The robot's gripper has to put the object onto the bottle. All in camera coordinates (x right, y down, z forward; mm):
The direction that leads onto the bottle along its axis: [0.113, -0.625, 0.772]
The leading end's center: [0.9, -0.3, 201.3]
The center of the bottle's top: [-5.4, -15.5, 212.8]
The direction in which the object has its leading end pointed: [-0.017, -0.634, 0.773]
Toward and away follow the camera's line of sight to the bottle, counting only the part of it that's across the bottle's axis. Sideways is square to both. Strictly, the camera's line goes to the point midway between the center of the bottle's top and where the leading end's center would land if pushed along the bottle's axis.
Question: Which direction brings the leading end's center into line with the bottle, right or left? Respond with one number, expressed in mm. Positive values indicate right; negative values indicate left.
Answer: -9.0
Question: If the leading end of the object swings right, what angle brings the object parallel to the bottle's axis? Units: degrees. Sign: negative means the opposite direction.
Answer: 7.4
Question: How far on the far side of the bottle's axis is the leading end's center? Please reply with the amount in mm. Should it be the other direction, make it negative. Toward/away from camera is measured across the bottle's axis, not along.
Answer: 3.2
